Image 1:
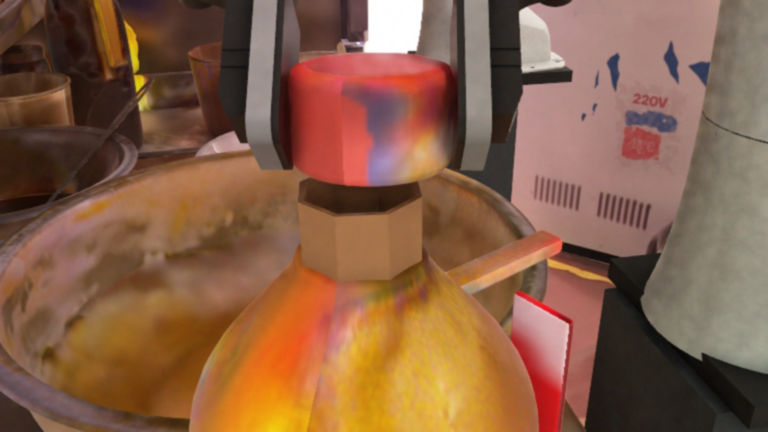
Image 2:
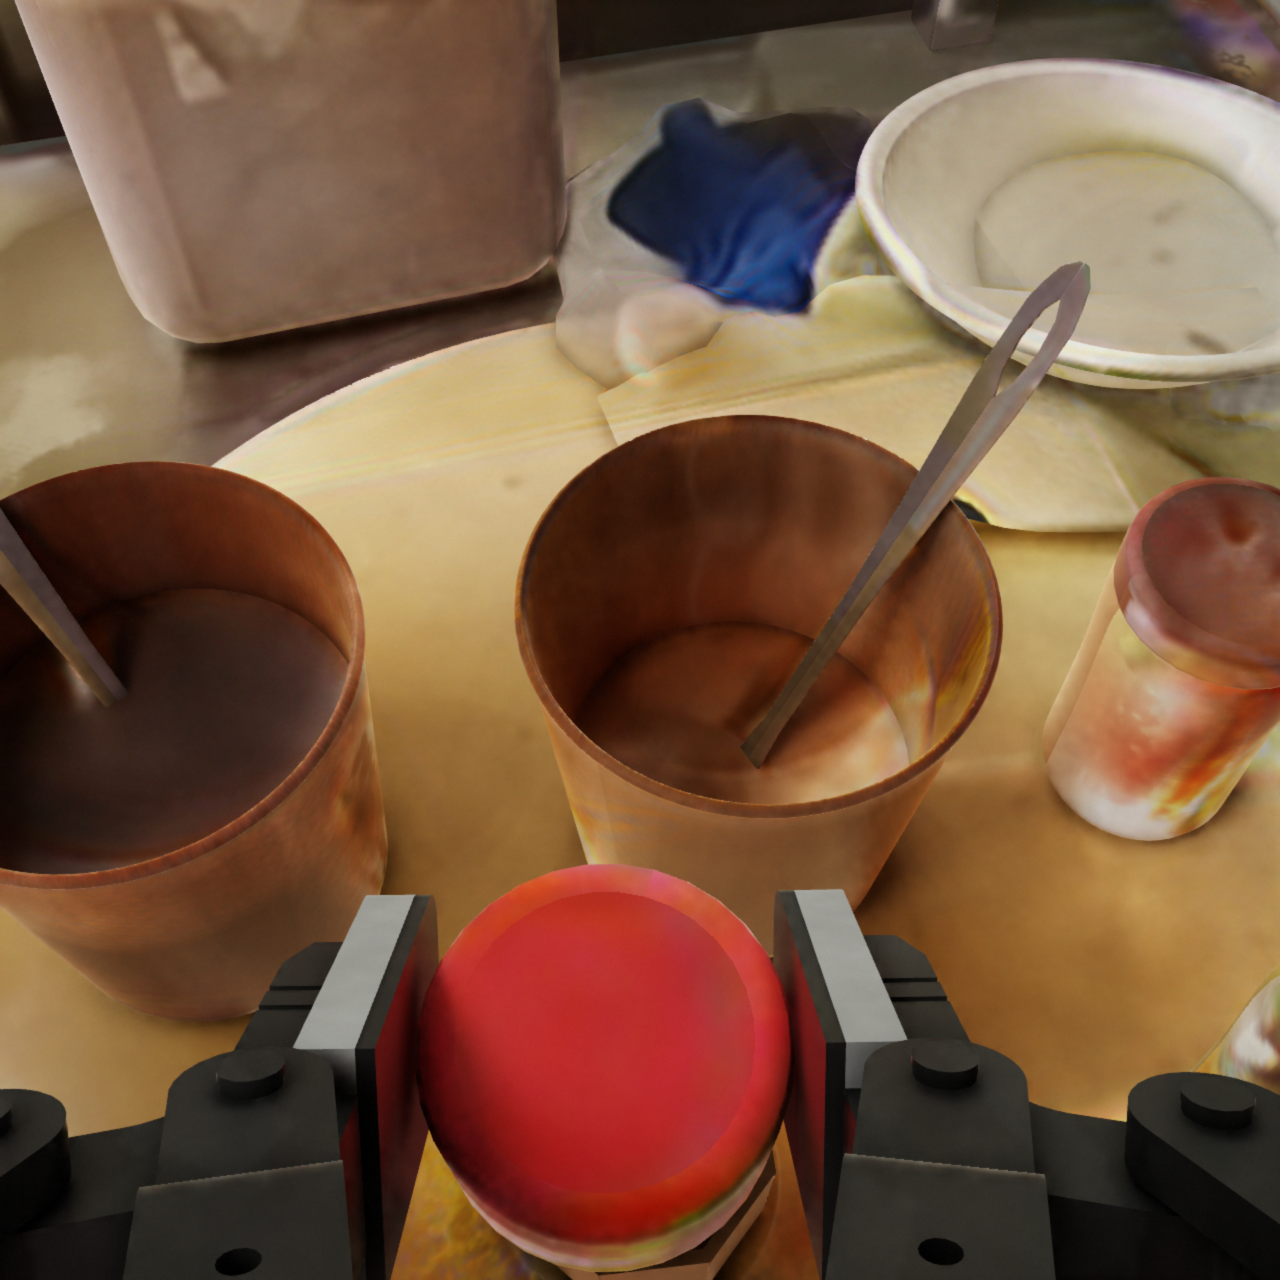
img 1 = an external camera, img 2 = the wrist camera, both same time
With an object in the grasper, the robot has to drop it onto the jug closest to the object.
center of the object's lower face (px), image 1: (372, 161)
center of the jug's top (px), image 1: (358, 188)
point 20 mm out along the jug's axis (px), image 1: (356, 105)
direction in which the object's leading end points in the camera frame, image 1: [0.01, 0.93, 0.38]
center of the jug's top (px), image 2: (640, 1132)
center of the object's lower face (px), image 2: (608, 1089)
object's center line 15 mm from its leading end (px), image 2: (606, 1053)
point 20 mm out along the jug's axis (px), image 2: (640, 1074)
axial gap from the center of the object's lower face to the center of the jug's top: 7.7 mm
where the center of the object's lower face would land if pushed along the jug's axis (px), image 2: (609, 1111)
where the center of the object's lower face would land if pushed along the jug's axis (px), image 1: (372, 192)
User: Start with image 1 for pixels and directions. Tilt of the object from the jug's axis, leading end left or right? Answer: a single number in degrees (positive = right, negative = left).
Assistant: 0
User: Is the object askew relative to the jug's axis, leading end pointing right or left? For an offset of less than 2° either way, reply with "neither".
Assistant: neither
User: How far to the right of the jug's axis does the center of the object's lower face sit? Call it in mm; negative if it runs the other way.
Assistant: 3.2
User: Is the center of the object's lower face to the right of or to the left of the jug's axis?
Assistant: right
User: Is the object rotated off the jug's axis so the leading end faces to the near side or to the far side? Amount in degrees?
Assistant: 4° to the near side
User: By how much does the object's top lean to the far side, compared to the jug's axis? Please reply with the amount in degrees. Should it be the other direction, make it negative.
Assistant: 4
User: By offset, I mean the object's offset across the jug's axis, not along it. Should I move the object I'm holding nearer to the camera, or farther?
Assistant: I should move it farther.
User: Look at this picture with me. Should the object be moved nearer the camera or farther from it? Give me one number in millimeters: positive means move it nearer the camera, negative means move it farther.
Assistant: -2.5 mm
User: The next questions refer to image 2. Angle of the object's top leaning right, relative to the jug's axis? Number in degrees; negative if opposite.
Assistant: 0
